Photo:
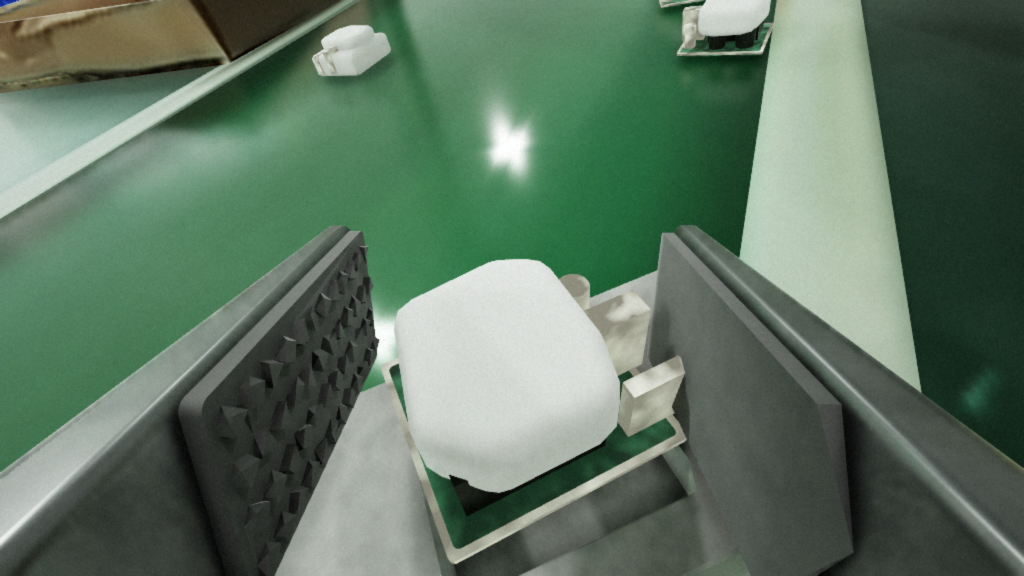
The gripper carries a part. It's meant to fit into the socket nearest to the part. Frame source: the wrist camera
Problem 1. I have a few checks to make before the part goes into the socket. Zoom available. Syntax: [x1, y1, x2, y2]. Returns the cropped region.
[230, 46, 760, 576]
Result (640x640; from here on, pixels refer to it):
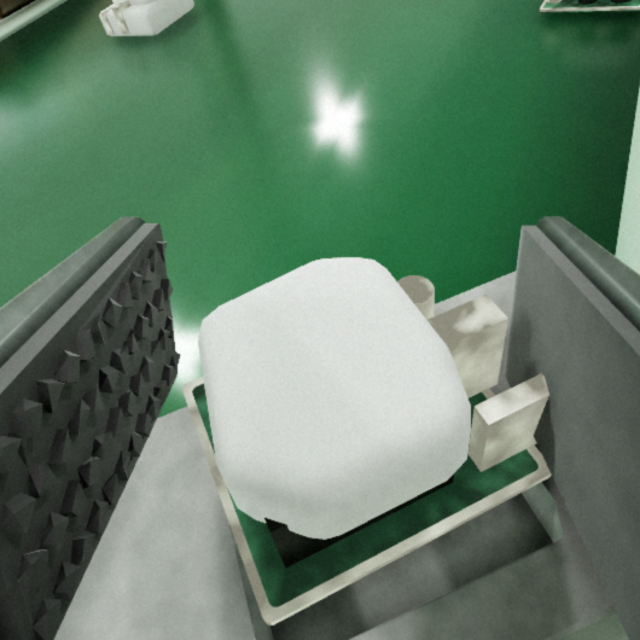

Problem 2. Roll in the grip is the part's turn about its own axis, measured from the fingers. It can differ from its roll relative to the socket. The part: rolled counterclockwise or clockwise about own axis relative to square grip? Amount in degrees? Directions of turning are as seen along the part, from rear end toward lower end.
25 deg counterclockwise

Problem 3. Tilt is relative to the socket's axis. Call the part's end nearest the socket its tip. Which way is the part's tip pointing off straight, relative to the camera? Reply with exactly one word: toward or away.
away

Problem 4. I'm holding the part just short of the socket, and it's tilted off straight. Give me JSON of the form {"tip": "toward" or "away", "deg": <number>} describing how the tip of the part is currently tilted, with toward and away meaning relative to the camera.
{"tip": "away", "deg": 5}

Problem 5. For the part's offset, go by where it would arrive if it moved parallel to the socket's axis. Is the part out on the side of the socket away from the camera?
Yes

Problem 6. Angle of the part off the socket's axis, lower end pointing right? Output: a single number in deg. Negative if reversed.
-5

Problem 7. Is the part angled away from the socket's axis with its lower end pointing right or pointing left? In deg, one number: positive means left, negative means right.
5

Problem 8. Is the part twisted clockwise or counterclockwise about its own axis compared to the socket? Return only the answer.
Counterclockwise

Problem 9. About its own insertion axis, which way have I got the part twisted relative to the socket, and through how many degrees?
Counterclockwise, through 5 degrees.

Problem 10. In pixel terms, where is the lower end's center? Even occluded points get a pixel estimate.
(357, 428)

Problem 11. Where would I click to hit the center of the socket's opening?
(369, 476)

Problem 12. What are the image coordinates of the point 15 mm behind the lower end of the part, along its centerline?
(349, 368)

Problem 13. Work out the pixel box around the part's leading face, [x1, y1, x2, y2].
[183, 292, 562, 630]

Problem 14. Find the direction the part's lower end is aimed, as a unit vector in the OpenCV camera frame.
[0.09, 0.68, 0.73]

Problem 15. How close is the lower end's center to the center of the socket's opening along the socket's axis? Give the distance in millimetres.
8.6 mm

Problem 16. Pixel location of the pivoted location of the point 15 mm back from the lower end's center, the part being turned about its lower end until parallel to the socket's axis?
(336, 364)

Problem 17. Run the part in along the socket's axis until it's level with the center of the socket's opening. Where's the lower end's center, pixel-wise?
(367, 459)

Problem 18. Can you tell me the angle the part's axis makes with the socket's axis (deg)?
7
